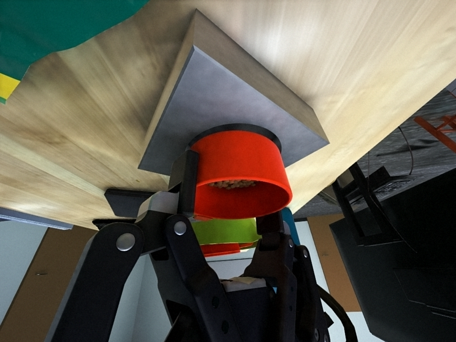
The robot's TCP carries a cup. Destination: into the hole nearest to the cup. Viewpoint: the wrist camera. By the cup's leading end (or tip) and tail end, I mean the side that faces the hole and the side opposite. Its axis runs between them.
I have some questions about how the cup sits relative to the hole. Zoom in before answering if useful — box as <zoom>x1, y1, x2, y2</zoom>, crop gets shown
<zoom>140, 80, 310, 250</zoom>
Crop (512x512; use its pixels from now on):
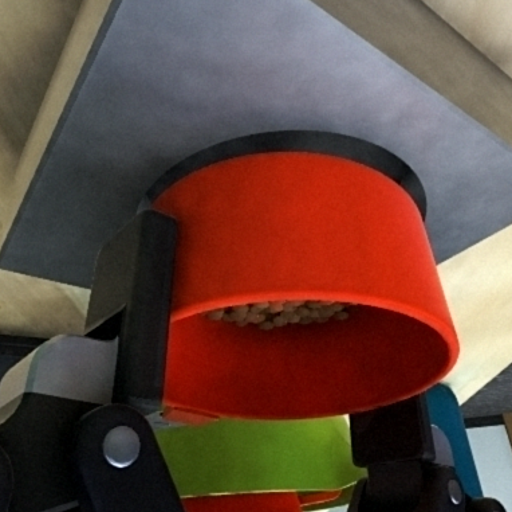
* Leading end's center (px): (280, 252)
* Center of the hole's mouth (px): (281, 237)
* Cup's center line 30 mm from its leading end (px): (285, 361)
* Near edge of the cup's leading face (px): (270, 149)
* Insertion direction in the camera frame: [-0.07, -0.86, 0.50]
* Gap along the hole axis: 7.6 mm
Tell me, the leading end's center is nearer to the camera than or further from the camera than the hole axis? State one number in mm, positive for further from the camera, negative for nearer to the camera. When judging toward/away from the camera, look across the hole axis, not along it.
-4.6
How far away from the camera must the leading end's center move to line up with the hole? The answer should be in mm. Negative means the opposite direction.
+4.6
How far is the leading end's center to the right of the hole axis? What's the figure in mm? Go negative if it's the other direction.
-0.6
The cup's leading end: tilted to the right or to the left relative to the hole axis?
Right
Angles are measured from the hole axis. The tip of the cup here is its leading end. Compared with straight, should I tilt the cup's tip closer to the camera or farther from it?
Closer to the camera.
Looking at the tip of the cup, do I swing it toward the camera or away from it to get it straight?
Toward
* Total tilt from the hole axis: 3°
